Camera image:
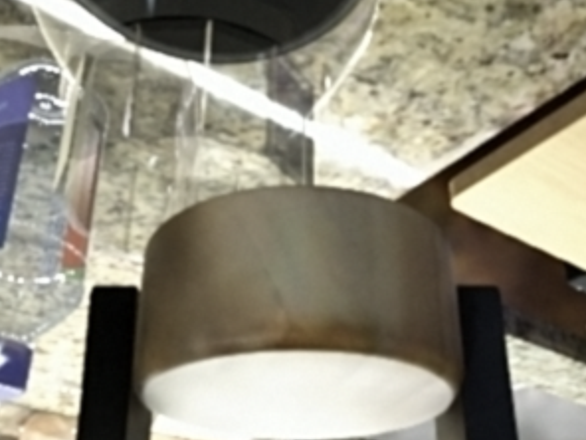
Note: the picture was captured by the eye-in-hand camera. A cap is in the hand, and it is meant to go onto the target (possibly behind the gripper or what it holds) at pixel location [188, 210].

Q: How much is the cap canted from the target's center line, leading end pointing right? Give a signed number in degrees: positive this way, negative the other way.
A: -0.7
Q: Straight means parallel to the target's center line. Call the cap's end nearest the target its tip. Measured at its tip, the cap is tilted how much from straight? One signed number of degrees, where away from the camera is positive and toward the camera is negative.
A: -1.6°
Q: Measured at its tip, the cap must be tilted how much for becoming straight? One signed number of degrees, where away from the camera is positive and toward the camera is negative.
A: +1.6°
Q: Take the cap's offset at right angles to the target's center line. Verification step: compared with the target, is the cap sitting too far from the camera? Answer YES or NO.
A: YES
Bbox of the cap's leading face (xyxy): [143, 181, 451, 323]
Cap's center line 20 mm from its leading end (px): (297,383)
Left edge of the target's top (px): (56,204)
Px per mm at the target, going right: 6.1
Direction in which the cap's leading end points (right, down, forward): [0.01, -0.92, 0.40]
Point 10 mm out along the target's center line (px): (184,264)
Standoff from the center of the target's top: 9 mm
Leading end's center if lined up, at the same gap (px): (184,257)
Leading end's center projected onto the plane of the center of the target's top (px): (297,219)
